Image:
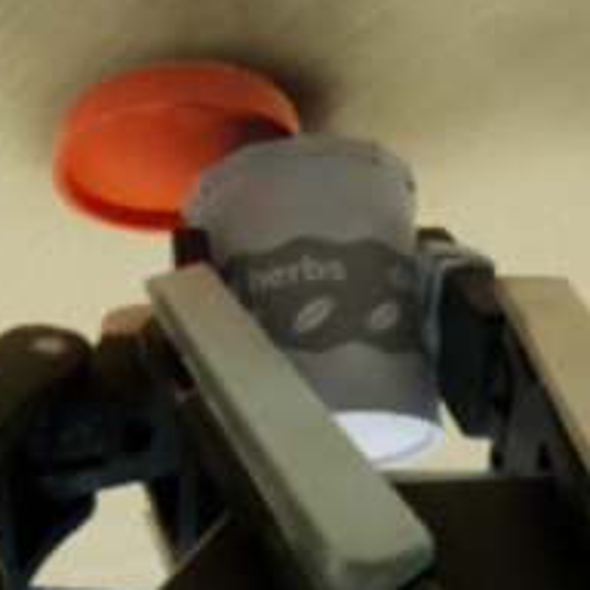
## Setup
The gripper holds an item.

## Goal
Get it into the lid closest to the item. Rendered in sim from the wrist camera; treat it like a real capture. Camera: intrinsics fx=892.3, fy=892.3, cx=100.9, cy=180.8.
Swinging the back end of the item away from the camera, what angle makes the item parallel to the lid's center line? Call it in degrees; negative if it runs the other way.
+1.6
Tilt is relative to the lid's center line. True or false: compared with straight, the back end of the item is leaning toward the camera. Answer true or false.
true
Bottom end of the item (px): [296, 199]
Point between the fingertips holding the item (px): [302, 272]
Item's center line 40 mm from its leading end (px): [324, 393]
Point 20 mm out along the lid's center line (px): [184, 263]
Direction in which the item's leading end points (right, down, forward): [0.00, -0.84, 0.54]
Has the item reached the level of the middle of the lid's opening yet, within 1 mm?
No
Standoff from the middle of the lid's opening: 7.4 mm
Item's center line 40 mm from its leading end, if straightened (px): [326, 395]
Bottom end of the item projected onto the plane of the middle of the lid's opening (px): [291, 168]
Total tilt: 1.7°
